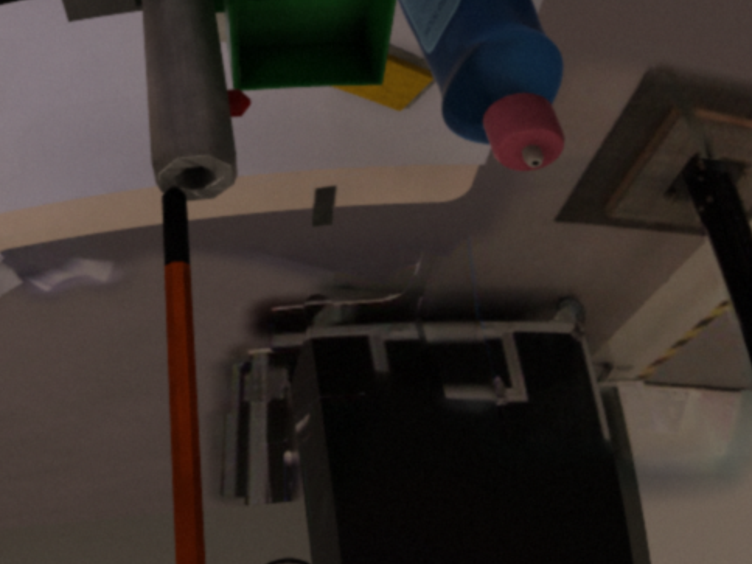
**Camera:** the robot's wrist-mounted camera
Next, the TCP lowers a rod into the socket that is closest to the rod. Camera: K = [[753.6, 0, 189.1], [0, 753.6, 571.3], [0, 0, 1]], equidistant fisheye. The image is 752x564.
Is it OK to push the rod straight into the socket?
No. Shift the rod 6.7 mm right and 3.5 mm towards the camera. Then guide it straight in.
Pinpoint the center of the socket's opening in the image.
[196, 179]
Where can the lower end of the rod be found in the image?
[173, 191]
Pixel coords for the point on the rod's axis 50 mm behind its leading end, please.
[180, 339]
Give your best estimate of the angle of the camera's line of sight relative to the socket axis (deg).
51°
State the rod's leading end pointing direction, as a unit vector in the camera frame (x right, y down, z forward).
[-0.04, -0.98, 0.17]
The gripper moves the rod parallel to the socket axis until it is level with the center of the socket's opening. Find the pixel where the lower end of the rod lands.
[173, 188]
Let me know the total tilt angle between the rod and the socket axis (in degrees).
2°
